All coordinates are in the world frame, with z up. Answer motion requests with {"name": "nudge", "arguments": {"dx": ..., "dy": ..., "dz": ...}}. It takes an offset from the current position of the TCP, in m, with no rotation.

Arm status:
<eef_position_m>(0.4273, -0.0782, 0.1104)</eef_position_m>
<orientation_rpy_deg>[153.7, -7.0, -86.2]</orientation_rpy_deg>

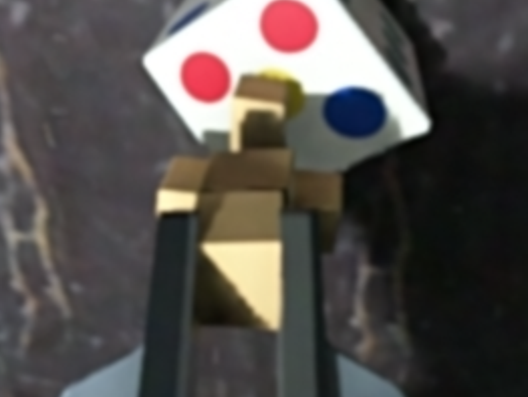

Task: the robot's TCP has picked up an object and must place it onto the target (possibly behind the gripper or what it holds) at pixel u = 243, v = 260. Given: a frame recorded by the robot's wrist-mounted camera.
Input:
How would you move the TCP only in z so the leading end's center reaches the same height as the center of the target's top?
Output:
{"name": "nudge", "arguments": {"dx": 0.0000, "dy": 0.0000, "dz": -0.0024}}
